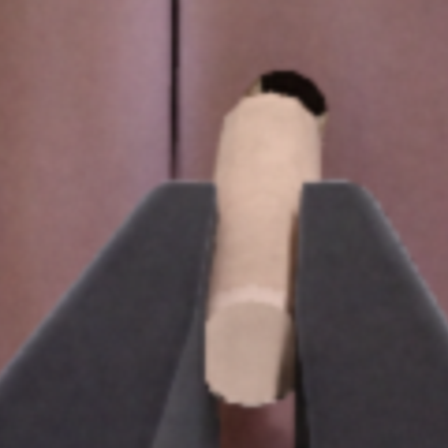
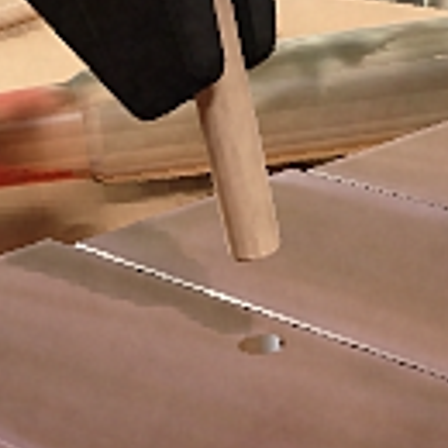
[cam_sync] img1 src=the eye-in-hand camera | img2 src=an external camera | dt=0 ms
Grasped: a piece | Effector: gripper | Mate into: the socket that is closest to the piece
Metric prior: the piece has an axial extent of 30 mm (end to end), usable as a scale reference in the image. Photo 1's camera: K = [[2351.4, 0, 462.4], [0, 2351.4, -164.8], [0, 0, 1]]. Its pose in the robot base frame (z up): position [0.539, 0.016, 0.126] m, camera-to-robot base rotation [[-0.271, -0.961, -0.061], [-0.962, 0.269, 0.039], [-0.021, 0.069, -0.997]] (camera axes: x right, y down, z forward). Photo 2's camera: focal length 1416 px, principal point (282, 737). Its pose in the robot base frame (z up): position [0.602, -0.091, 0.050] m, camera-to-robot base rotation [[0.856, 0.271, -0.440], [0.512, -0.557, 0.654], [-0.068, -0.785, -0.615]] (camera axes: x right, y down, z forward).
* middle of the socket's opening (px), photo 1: (282, 115)
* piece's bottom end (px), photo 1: (270, 137)
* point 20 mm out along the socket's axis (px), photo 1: (244, 188)
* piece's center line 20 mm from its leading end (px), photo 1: (258, 268)
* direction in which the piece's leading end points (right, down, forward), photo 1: [-0.05, -0.18, 0.98]
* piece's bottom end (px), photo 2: (256, 253)
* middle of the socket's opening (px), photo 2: (261, 344)
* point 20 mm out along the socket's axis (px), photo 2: (246, 160)
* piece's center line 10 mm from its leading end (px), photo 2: (236, 158)
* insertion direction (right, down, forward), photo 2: [0.07, 0.79, 0.62]
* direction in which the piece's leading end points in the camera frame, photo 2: [0.20, 0.79, 0.58]
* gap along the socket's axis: 10 mm
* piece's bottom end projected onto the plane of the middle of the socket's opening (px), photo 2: (263, 346)
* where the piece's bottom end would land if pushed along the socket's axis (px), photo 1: (288, 103)
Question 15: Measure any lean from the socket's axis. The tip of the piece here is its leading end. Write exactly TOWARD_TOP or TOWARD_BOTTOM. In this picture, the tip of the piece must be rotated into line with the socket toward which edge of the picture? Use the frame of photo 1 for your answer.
TOWARD_BOTTOM
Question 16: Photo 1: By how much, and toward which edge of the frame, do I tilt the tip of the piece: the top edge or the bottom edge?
6° toward the bottom edge
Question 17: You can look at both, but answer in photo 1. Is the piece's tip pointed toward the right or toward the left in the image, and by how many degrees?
Toward the left, 4°
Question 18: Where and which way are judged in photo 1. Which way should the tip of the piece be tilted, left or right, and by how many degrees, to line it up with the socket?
Right, 4 degrees
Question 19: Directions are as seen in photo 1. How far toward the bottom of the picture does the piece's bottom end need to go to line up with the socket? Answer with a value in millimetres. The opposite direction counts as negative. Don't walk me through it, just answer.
1
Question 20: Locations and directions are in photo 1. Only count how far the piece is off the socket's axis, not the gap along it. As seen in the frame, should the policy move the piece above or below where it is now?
Below
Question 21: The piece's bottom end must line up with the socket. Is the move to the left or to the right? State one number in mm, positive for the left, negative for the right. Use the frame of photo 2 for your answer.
0
